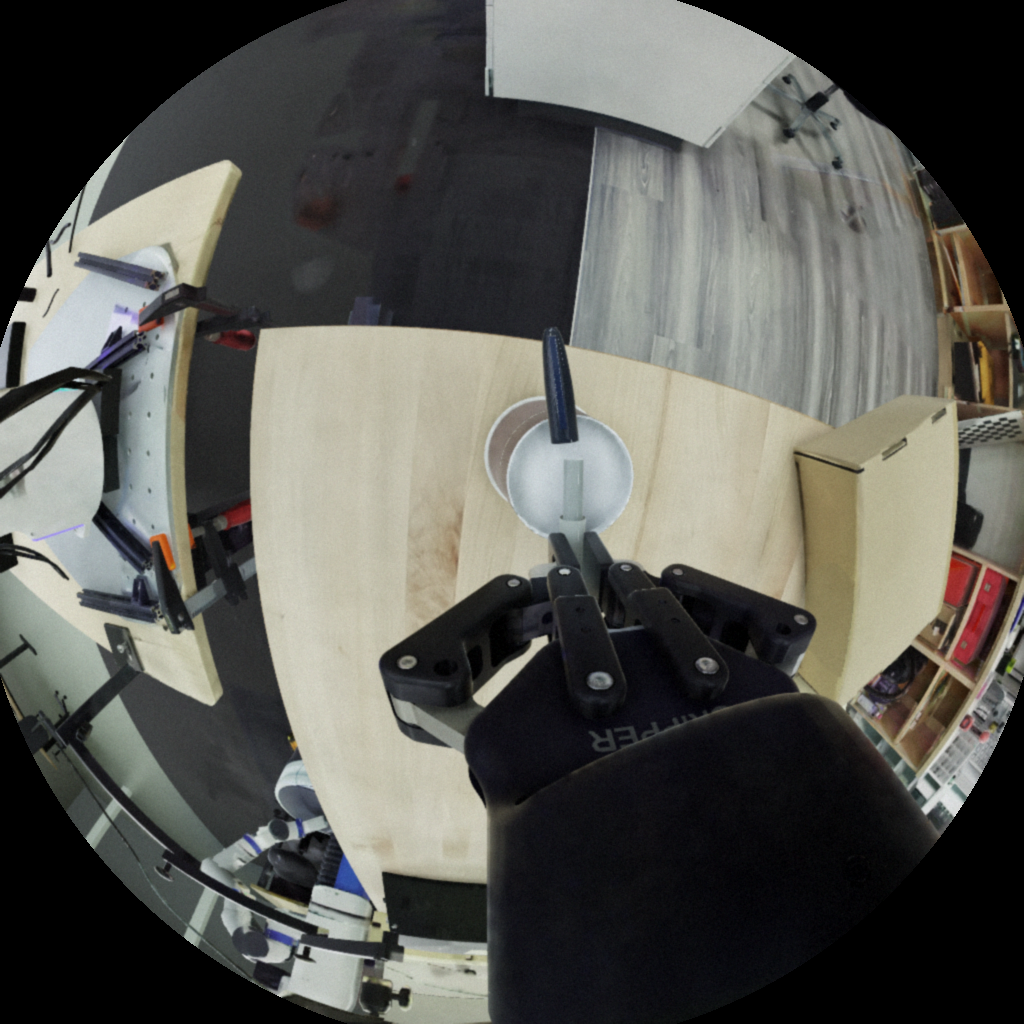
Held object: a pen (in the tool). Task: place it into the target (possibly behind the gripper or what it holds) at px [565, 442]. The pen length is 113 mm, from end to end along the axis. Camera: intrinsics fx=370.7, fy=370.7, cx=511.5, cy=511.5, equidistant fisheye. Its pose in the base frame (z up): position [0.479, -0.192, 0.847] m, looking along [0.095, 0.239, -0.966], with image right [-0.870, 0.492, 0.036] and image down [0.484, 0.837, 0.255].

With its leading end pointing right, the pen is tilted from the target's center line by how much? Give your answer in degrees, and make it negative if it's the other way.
6
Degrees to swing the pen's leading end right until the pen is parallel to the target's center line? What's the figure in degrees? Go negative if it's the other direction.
-6
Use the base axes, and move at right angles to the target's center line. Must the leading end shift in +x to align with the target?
yes
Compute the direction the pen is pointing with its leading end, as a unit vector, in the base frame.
[-0.47, -0.88, 0.01]
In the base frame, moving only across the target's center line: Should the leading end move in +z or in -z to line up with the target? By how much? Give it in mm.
Can't tell exactly from this view: somewhere between 9.0 mm -z and 1.0 mm +z. I'd look again from closer, or from another side.
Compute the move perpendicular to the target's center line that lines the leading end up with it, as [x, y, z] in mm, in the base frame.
[2.7, -1.1, -0.8]
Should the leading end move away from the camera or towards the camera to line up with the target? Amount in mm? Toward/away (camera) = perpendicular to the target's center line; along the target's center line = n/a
Hard to tell from this view: probably between 14.0 mm towards and 8.0 mm away. A closer look or another angle would help.
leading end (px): (573, 459)
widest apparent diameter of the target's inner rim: 24 px
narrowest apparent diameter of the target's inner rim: 2 px
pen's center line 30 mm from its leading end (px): (572, 524)
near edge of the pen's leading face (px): (573, 460)
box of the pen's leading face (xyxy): [563, 457, 583, 460]
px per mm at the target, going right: 2.3
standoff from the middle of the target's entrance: 7.7 mm
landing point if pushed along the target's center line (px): (571, 441)
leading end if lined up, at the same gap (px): (566, 459)
